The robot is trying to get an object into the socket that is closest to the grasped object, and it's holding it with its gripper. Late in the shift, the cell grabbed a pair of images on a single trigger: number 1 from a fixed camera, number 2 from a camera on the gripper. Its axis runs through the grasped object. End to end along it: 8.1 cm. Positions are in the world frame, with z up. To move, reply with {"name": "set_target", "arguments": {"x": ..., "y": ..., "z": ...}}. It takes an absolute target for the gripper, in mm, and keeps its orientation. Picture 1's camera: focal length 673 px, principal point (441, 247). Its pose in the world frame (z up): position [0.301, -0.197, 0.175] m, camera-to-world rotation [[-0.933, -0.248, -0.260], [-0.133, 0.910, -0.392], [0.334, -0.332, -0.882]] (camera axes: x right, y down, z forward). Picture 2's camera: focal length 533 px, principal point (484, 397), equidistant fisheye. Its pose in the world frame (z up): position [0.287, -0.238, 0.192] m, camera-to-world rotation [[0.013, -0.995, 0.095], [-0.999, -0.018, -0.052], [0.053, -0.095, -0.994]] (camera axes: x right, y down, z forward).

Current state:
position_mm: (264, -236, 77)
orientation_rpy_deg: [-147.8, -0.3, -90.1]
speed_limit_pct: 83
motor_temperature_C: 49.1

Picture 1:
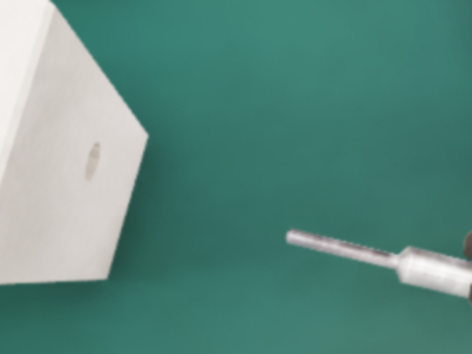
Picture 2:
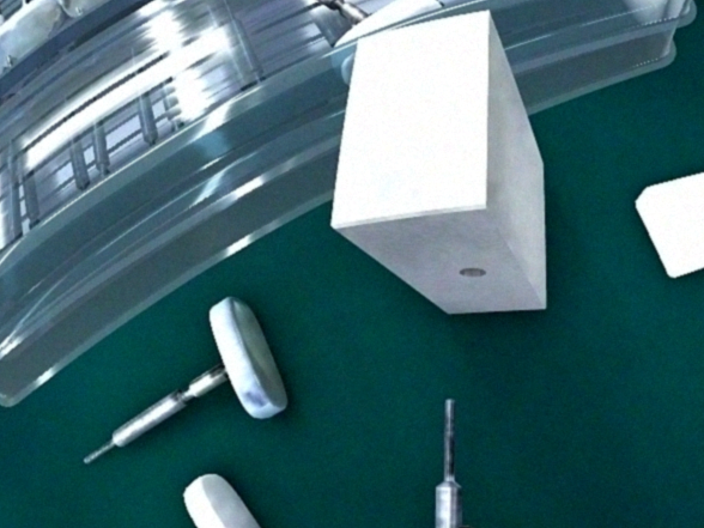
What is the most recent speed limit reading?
83%
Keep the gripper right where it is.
{"name": "set_target", "arguments": {"x": 264, "y": -236, "z": 77}}
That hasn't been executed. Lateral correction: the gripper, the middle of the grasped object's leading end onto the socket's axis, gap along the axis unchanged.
{"name": "set_target", "arguments": {"x": 264, "y": -240, "z": 75}}
